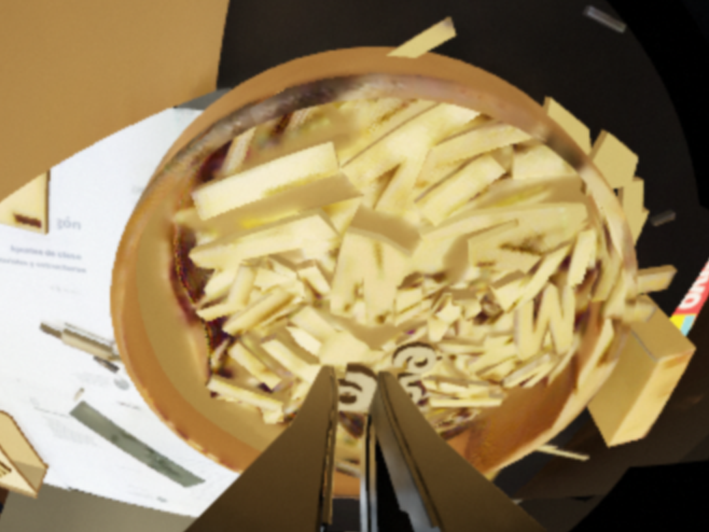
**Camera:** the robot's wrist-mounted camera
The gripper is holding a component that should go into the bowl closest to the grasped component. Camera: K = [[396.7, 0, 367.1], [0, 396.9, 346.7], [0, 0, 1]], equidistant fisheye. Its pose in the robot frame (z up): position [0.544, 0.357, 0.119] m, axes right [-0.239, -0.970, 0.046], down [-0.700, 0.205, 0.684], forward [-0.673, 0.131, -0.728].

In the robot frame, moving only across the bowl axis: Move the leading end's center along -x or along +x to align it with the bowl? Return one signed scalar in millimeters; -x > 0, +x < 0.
+1
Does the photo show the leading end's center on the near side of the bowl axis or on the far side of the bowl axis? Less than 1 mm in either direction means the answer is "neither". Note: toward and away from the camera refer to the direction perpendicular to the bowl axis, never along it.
neither
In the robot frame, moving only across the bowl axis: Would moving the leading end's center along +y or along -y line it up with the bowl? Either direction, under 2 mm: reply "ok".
-y
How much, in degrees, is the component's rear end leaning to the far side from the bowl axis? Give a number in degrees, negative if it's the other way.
0
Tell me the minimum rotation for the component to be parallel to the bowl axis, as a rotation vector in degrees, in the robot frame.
[1, 0, 0]
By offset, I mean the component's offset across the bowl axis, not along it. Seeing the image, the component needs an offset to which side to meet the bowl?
The right
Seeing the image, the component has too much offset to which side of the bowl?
The left
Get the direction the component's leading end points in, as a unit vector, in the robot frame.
[0.00, -0.02, -1.00]
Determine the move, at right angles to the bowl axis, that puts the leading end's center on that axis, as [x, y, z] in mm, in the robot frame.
[-1.5, -8.2, 0.0]
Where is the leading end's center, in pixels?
[353, 385]
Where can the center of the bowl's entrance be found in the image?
[383, 380]
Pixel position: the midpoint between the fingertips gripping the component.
[351, 387]
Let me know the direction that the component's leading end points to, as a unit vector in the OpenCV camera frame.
[-0.02, -0.69, 0.72]
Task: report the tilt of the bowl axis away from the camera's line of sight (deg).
48
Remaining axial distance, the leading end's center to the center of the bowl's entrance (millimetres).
1 mm
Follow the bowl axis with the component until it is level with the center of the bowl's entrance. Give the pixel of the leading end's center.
[353, 383]
